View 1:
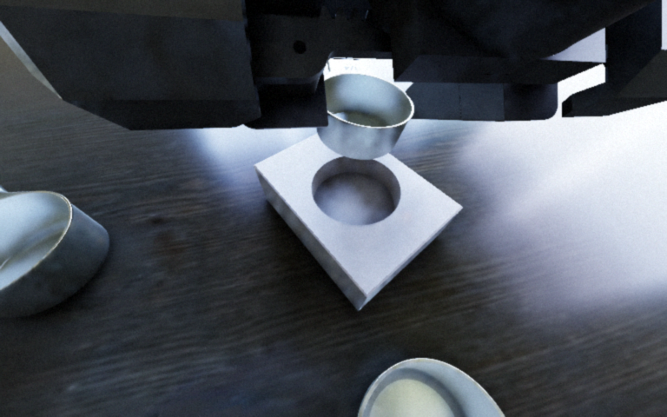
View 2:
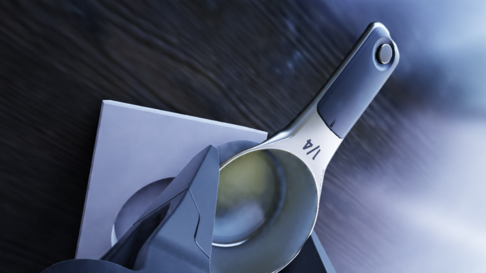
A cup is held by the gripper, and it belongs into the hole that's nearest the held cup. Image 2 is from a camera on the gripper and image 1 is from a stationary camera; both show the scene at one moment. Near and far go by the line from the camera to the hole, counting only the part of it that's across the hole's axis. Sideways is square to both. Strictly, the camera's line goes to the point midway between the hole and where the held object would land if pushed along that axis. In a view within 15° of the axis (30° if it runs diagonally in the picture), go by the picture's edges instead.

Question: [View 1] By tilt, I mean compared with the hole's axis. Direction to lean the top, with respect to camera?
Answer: Toward the camera.

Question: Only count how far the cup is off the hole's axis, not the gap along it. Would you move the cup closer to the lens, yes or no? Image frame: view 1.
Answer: Yes

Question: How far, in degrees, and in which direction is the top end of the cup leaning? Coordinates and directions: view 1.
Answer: 6° to the right

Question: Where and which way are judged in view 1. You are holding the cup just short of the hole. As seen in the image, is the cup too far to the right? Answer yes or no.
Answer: No

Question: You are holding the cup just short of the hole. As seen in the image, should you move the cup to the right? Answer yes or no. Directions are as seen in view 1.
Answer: Yes
